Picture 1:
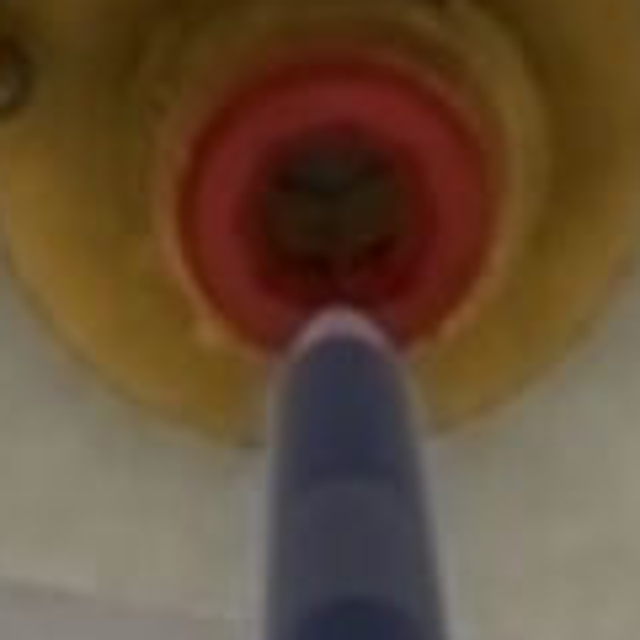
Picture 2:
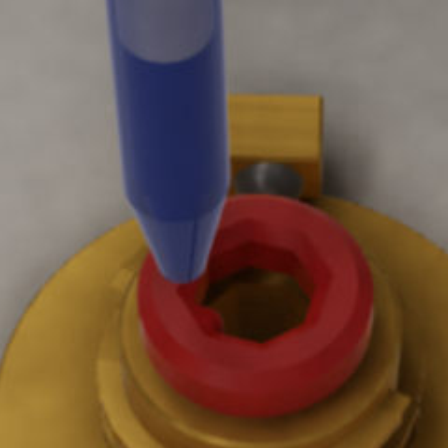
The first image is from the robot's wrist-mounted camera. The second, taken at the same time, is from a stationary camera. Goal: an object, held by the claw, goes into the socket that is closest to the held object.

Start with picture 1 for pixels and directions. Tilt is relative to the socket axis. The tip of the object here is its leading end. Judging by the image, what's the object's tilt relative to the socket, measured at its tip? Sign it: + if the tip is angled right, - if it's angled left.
1.5°
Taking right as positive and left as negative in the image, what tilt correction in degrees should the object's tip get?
-1.5°
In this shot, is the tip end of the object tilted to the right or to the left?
It's tilted to the right.
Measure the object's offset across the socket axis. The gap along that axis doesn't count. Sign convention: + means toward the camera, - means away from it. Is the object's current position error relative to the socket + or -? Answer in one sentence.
The error is -.
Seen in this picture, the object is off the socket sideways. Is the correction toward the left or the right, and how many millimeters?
Toward the right, 1 mm
